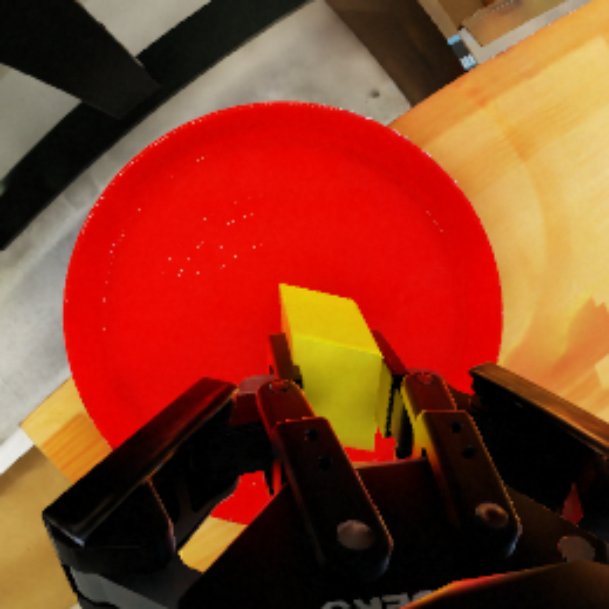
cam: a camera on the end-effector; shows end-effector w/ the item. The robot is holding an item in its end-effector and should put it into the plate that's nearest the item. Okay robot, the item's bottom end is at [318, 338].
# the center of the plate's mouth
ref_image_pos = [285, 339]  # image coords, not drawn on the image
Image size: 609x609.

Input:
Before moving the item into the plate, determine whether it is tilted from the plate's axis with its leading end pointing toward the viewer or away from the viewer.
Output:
toward
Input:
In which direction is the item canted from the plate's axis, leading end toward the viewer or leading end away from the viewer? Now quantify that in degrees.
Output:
toward, 14°
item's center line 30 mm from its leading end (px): [332, 382]
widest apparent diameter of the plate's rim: 431 px
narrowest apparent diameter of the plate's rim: 414 px
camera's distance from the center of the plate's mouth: 19.4 cm
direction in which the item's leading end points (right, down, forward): [0.00, -0.59, 0.80]
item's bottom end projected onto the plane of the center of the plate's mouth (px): [317, 333]
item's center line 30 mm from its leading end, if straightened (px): [327, 363]
